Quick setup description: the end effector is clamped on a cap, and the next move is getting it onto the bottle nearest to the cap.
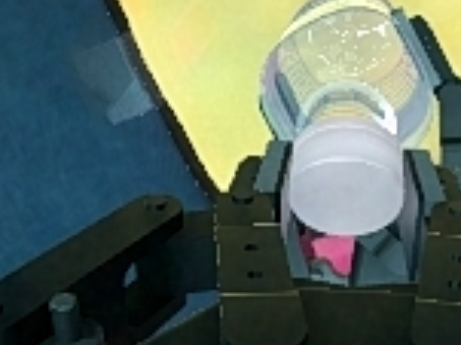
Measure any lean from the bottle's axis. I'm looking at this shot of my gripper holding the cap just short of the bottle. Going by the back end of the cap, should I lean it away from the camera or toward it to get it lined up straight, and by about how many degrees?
Toward the camera, 25.5°
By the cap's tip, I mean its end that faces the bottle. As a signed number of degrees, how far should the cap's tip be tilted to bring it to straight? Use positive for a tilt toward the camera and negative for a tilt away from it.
-25.5°
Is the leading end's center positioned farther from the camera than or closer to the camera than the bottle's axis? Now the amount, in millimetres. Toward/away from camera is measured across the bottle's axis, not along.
Farther, 2 mm
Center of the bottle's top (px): (345,142)
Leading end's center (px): (347,157)
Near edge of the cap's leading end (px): (347,115)
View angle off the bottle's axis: 17.8 deg
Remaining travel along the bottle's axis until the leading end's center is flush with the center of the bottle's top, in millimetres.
Unclear at this size: probably 3 to 24 mm. A closer look would settle it.
